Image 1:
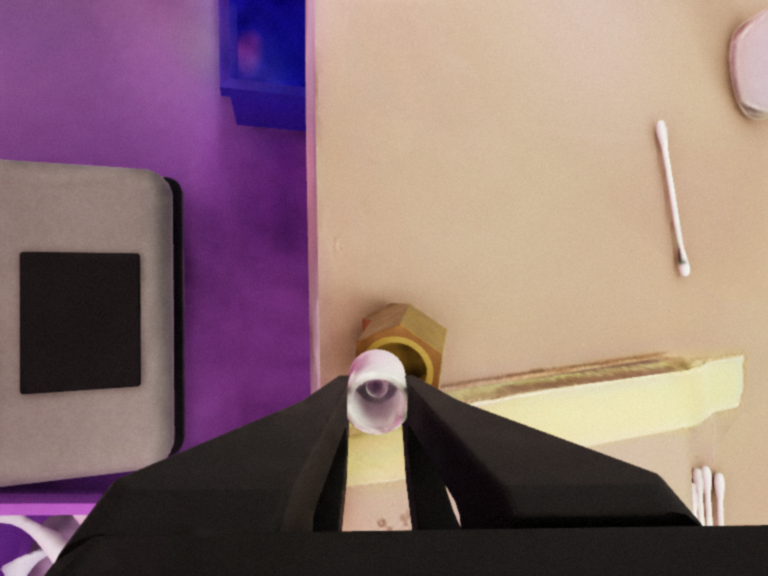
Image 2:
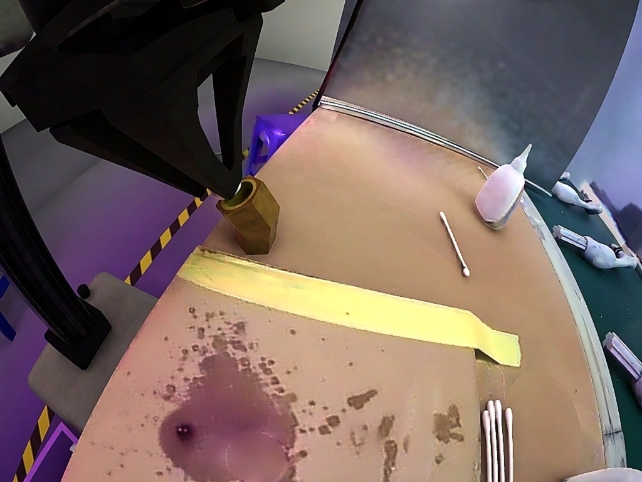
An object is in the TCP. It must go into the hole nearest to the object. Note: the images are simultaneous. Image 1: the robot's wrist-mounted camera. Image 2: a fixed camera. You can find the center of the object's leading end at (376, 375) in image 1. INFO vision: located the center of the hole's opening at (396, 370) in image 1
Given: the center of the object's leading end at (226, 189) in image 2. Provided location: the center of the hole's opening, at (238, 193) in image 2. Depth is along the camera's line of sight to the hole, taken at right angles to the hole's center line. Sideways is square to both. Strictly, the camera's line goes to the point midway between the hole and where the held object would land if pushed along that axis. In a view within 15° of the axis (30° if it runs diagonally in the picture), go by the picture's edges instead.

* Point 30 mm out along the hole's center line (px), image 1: (373, 428)
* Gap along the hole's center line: 4 mm
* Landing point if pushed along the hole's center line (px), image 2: (231, 194)
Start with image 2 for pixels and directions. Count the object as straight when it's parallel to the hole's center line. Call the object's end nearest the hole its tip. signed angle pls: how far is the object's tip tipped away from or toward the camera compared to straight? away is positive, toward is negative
+8°
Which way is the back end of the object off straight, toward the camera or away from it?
Toward the camera, by 8°.
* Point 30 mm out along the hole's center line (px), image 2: (205, 149)
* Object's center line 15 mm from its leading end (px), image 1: (377, 400)
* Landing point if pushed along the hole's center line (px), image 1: (380, 368)
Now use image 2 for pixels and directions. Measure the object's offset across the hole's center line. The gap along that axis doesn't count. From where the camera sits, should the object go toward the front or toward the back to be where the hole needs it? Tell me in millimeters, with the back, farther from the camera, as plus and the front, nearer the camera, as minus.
-4 mm
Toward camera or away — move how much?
4 mm toward the camera.
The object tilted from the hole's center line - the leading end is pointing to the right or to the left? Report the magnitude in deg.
Left, 10°
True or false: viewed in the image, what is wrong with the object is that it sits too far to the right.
False
